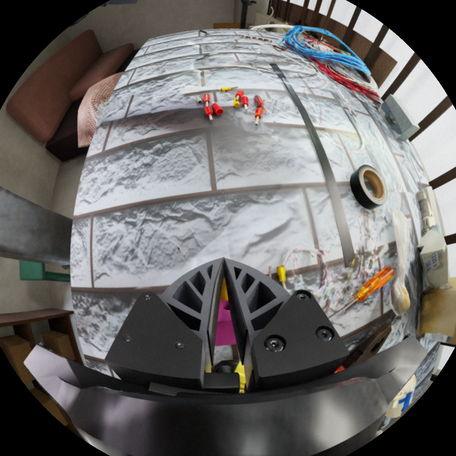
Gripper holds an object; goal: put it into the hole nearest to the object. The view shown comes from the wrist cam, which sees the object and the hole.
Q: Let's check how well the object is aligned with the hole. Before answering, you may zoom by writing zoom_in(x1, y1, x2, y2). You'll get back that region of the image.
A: zoom_in(170, 240, 270, 340)
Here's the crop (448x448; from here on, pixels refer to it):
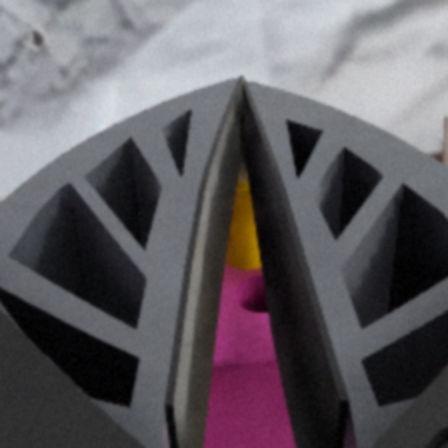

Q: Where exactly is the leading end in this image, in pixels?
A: [247, 255]

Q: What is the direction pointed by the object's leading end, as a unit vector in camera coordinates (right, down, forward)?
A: [0.04, 0.96, 0.29]

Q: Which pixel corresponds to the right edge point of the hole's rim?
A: [291, 292]

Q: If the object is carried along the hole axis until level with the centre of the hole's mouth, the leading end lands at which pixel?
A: [247, 259]

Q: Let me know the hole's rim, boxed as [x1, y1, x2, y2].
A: [233, 275, 291, 312]

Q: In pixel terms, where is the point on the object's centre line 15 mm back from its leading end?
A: [243, 182]

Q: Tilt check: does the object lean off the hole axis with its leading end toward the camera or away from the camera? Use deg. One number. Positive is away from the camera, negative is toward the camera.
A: 0

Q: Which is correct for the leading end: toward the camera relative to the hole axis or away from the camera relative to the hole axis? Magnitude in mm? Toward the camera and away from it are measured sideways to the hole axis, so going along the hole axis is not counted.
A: 8.8 mm away

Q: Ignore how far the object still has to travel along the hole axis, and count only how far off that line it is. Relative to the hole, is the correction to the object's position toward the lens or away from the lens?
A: Toward the lens
